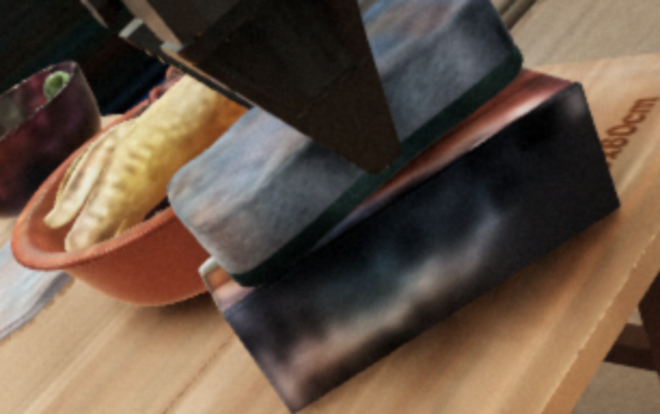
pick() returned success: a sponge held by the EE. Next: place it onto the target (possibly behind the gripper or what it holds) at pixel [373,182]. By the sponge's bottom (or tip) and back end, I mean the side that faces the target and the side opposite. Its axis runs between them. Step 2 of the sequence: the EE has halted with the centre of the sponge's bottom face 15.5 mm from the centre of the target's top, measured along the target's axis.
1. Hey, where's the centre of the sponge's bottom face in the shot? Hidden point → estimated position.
(348, 161)
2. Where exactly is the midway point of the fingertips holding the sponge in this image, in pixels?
(342, 147)
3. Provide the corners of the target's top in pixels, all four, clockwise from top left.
(195, 266), (509, 60), (583, 81), (223, 316)
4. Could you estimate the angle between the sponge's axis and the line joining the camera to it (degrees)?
67
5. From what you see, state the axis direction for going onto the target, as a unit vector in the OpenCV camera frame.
[0.51, 0.72, 0.46]
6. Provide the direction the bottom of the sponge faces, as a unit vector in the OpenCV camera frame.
[0.63, 0.69, 0.37]
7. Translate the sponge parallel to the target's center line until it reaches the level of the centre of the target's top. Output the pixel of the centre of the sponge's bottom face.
(367, 197)
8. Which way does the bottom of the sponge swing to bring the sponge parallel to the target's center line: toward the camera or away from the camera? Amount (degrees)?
4° away
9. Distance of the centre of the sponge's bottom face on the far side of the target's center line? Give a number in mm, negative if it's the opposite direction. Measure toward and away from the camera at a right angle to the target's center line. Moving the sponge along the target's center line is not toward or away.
-8
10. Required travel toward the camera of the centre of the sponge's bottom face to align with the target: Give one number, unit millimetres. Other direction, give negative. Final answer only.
-8
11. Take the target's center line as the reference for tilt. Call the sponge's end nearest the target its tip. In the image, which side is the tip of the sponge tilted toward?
Right
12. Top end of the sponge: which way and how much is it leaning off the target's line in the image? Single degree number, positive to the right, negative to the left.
-8°
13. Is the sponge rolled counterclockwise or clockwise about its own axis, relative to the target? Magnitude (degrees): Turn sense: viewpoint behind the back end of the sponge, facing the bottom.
2° counterclockwise
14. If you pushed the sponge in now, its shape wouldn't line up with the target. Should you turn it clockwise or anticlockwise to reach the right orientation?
Turn it clockwise.
